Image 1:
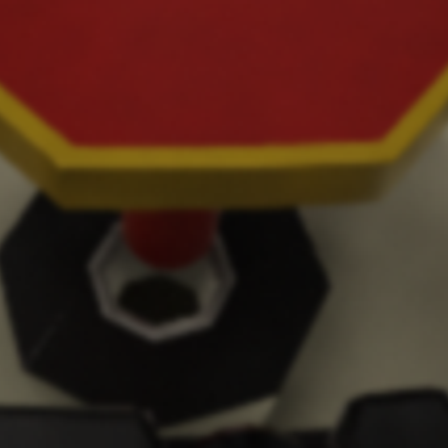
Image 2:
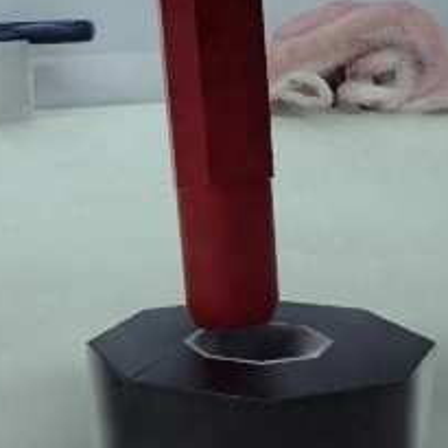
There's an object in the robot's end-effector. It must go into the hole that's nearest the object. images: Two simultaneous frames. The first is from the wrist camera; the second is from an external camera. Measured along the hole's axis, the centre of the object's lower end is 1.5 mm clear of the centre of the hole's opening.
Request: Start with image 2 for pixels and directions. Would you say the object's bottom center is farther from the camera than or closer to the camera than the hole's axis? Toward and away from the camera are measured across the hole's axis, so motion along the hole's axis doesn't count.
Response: Farther

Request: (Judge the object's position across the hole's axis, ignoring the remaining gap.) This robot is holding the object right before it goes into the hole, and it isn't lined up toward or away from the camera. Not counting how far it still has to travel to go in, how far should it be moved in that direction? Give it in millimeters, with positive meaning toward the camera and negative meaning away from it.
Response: +3.3 mm

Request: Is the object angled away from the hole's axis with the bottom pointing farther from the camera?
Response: No

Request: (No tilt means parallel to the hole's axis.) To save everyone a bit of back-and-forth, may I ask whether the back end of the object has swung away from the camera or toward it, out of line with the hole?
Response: Away

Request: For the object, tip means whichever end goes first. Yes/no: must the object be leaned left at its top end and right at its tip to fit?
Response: no

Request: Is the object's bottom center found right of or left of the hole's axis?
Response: Left

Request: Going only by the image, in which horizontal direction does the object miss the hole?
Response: Leftward
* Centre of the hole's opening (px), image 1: (162, 272)
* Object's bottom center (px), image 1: (167, 239)
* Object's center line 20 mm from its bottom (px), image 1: (177, 154)
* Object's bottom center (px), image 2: (234, 323)
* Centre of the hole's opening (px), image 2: (257, 340)
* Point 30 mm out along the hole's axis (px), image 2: (264, 113)
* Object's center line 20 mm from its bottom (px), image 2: (222, 177)
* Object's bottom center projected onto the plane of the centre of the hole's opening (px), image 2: (233, 333)
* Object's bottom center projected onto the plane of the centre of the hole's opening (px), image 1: (167, 243)
